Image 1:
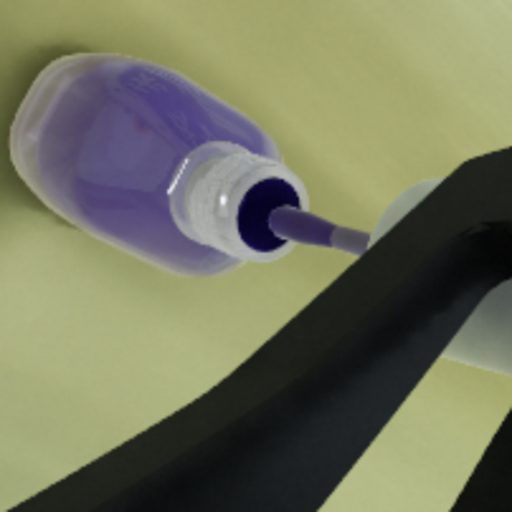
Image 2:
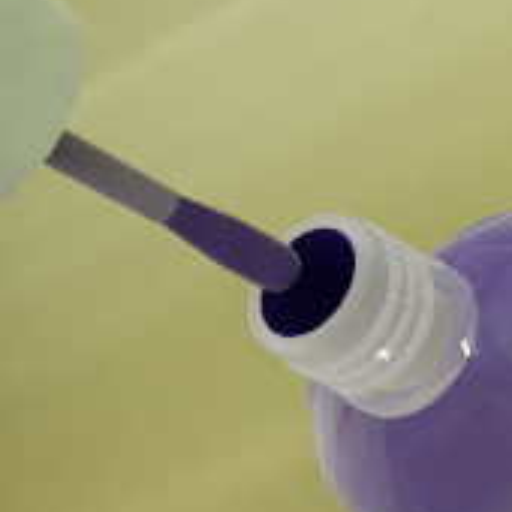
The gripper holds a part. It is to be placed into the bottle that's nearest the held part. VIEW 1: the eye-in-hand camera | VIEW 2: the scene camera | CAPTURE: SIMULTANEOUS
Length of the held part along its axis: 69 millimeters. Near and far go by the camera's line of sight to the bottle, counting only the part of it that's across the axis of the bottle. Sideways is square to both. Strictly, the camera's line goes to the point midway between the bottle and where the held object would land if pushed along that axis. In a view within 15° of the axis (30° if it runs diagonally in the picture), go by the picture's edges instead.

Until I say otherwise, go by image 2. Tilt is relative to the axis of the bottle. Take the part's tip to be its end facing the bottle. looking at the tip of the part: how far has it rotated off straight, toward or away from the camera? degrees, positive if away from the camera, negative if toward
-4°

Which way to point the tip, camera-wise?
Away from the camera.
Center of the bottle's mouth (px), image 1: (269, 215)
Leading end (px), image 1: (278, 220)
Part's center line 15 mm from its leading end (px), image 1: (354, 241)
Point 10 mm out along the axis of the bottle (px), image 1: (318, 235)
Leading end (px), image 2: (287, 273)
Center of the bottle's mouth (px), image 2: (306, 281)
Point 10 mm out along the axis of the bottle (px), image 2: (218, 230)
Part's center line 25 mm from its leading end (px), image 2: (26, 130)
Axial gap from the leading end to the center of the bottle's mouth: 2 mm
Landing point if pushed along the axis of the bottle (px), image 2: (305, 283)
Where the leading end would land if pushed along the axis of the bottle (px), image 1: (268, 216)

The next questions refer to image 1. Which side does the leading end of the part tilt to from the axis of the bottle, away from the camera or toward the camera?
Away
